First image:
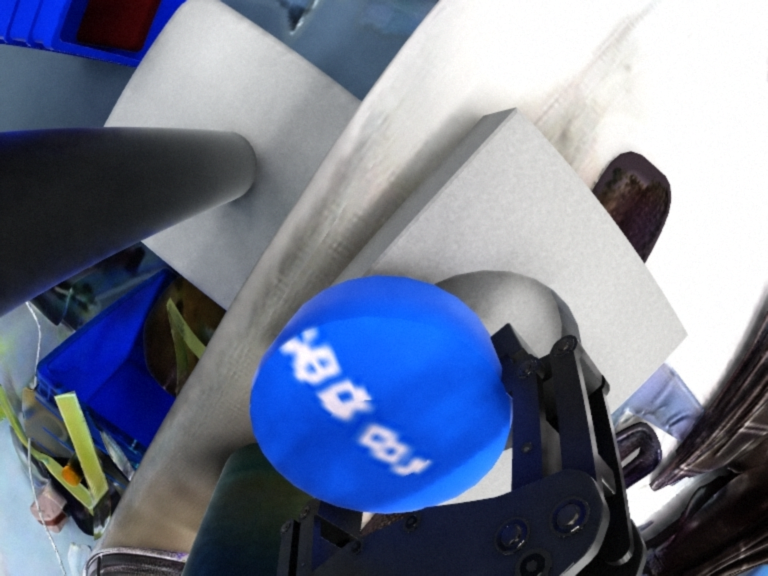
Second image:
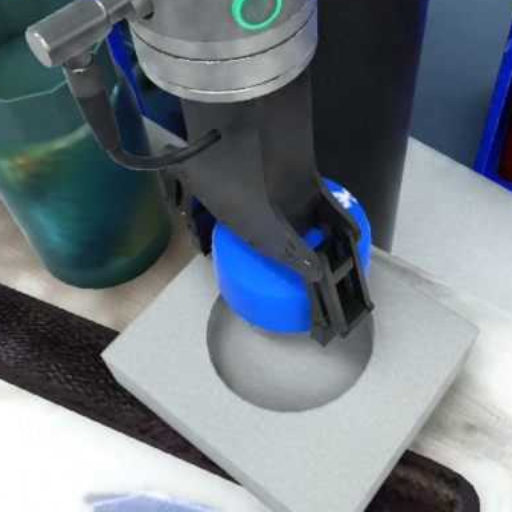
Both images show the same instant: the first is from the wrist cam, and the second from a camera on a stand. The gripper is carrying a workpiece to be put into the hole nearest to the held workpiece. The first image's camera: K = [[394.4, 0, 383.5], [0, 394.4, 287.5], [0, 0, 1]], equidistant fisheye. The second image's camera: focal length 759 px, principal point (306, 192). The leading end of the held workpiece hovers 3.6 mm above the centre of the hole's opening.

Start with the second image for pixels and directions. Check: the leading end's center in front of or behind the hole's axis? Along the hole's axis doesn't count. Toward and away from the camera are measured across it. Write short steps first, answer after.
The second image: leading end at (291, 265), hole at (290, 329)
The first image: leading end at (385, 382), hole at (479, 379)
Let g be the gap along the axis, d the offset away from the second image's camera, and s the offset to the right in the second image
s ≈ 2.9 mm
In the second image it looks 30.8 mm out along the axis: 0.41 g + 0.91 d - 0.01 s = 30.8
In the first image it looks -10.3 mm out along the axis: 0.6 g - 0.32 d - 0.74 s = -10.3
Solving: g = 3.6 mm, d = 32.3 mm
Final answer: Behind

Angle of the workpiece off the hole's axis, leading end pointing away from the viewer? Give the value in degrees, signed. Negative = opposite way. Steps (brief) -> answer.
If it were straight, the workpiece would be seen about 29° from end-on
It's seen about 33° from end-on
Its tail end leans 33 - 29 = 4° away from the viewer, so its leading end points toward the viewer
Final answer: -4
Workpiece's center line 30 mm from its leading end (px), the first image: (378, 445)
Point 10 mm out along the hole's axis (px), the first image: (486, 396)
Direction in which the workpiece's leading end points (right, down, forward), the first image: [0.06, -0.35, 0.93]
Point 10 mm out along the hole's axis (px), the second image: (289, 320)
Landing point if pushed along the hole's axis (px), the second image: (291, 268)
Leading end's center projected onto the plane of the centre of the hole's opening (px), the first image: (384, 376)

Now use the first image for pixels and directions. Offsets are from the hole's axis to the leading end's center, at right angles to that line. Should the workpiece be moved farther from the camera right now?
Yes
